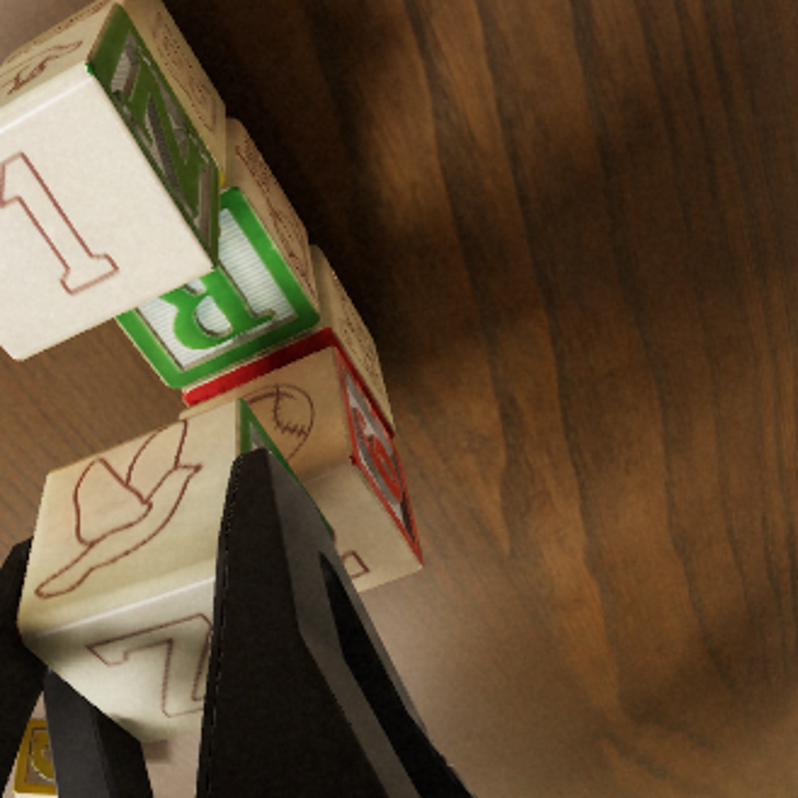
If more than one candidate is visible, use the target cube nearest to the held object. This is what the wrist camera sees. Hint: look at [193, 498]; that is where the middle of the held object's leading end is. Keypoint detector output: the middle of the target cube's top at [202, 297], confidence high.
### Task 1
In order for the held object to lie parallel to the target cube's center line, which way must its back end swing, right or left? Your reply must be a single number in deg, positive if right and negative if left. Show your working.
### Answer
Leading end at [193, 498]
20 mm back along its center line: [189, 608]
If it were straight, that would be at [191, 609]
The difference has a component of 1.7 px left
At about 7.95 px/mm, that's 1.7 / 7.95 = 0.2 mm
Its back end leans asin(0.2 / 20) = 1° that way, so its leading end points right
So: 1

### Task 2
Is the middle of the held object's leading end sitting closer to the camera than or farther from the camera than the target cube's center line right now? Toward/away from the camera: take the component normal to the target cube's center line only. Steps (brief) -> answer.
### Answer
Leading end at [193, 498], target cube at [202, 297]
Gap along the axis ≈ 31.4 mm
Pushed straight on, it lands at [197, 365]
Its miss has a component of 68.1 px farther from the camera
Scale that way ≈ 4.94 px/mm
Offset = 68.1 / 4.94 = 13.8 mm
So: Farther

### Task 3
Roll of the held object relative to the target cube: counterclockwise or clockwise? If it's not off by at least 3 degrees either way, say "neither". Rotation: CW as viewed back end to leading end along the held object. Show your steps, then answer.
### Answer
Across its leading end, its midline runs from [106, 529] to [289, 462]
Matched to the target cube, that would run from [108, 531] to [287, 459]
So it's rolled about 2° clockwise
So: neither

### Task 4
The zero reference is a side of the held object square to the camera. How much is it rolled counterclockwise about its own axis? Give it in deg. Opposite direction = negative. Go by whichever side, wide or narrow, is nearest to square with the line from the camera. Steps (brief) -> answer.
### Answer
Across its leading end, its midline runs from [106, 529] to [289, 462]
Square to the camera, that would run from [89, 492] to [298, 501]
So it's rolled about 31° counterclockwise
So: 31

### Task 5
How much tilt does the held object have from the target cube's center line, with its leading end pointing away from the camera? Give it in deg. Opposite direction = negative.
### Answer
0

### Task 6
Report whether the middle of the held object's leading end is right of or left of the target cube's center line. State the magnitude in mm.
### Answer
0.4 mm left
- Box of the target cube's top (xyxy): [72, 181, 327, 397]
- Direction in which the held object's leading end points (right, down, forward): [-0.04, -0.50, 0.87]
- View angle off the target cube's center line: 33 degrees
